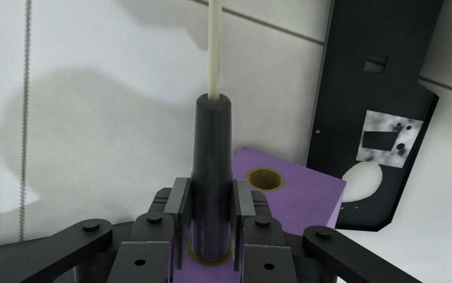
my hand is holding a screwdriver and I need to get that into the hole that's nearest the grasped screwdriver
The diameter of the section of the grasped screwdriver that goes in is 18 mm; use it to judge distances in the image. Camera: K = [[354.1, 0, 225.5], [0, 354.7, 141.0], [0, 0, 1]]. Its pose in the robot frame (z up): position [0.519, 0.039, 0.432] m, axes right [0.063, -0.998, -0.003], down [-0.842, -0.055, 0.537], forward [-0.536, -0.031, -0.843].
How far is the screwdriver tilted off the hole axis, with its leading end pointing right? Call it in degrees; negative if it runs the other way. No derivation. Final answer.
-0.4

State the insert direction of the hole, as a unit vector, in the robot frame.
[-1.00, -0.03, 0.00]

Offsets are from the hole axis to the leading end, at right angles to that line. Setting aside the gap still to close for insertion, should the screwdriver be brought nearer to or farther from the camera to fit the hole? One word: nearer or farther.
farther

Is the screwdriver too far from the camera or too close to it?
Too close to the camera, by 3 mm.

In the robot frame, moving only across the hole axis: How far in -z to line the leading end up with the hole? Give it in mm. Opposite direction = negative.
3

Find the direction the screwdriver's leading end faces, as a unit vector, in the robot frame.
[-1.00, -0.03, -0.01]

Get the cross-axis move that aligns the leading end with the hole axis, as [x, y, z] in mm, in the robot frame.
[0.0, -0.6, -3.2]

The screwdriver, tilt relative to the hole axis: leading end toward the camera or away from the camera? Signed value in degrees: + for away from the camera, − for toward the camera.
0.4
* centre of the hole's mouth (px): [212, 245]
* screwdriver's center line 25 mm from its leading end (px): [211, 211]
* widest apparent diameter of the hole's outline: 41 px
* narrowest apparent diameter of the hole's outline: 32 px
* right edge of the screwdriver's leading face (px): [226, 249]
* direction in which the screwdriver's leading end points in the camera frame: [-0.04, 0.84, 0.54]
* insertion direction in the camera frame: [-0.03, 0.84, 0.54]
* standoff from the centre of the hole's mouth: 1 mm
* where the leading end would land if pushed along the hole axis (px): [210, 250]
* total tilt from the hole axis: 0.5°
